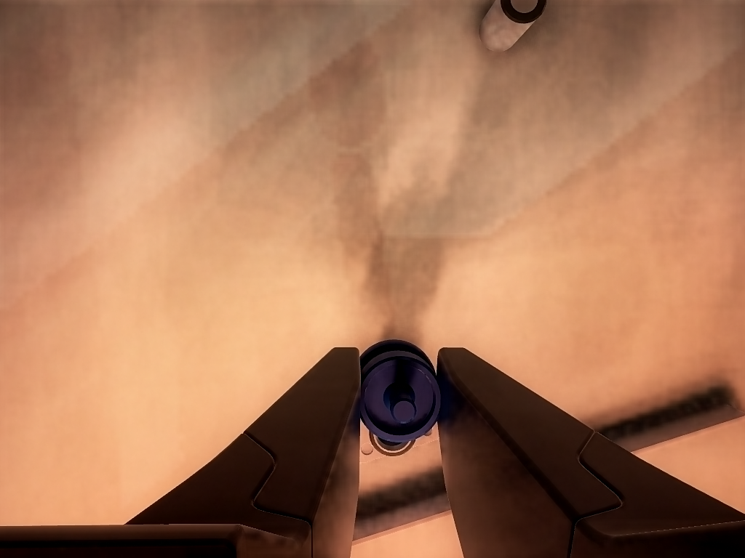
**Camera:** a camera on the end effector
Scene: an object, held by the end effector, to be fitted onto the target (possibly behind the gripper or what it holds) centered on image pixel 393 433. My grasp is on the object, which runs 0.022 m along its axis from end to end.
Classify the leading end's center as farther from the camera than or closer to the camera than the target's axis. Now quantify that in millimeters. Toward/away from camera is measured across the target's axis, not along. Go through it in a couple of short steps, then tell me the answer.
Leading end at [393, 380], target at [393, 433]
Gap along the axis ≈ 0.7 mm
Pushed straight on, it lands at [393, 379]
Its miss has a component of 52.0 px closer to the camera
Scale that way ≈ 5.63 px/mm
Offset = 52.0 / 5.63 = 9.2 mm
So: closer, 9.2 mm

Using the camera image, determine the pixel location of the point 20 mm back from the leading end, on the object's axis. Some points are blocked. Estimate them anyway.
[402, 408]

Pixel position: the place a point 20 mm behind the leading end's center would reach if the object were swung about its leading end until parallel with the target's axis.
[403, 411]
